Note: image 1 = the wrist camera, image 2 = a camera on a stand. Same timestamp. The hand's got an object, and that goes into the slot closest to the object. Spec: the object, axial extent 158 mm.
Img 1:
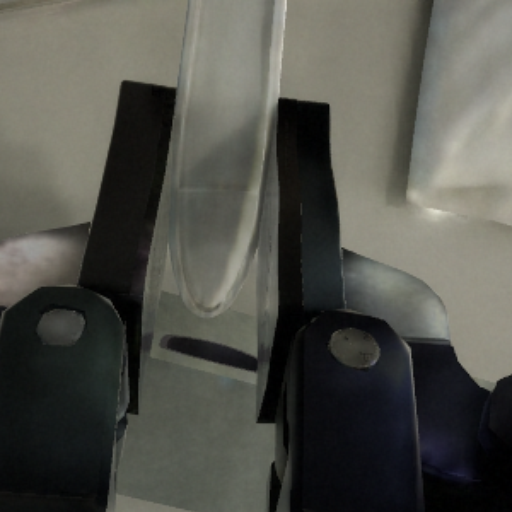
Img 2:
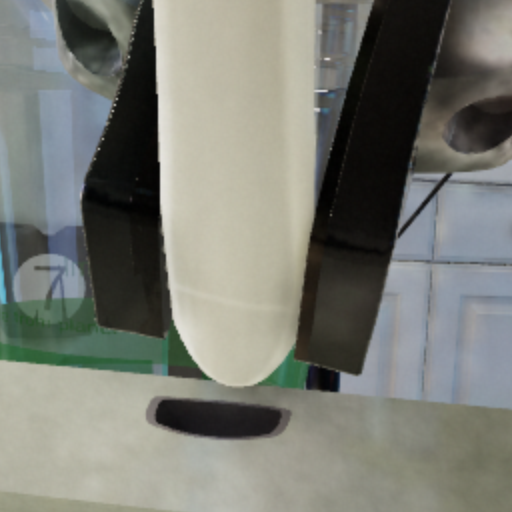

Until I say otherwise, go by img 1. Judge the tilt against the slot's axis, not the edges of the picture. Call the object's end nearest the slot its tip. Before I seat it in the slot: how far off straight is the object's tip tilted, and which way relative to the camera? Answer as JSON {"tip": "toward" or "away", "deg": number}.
{"tip": "away", "deg": 5.3}

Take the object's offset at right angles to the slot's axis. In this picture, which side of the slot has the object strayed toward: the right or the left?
It has strayed toward the left.

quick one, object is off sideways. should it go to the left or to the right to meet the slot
to the right

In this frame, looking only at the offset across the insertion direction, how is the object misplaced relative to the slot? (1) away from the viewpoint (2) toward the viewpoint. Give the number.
2

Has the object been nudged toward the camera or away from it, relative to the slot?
Toward it

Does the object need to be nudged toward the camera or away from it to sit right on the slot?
Away from it

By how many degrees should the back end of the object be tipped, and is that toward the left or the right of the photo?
13.4°, toward the right.
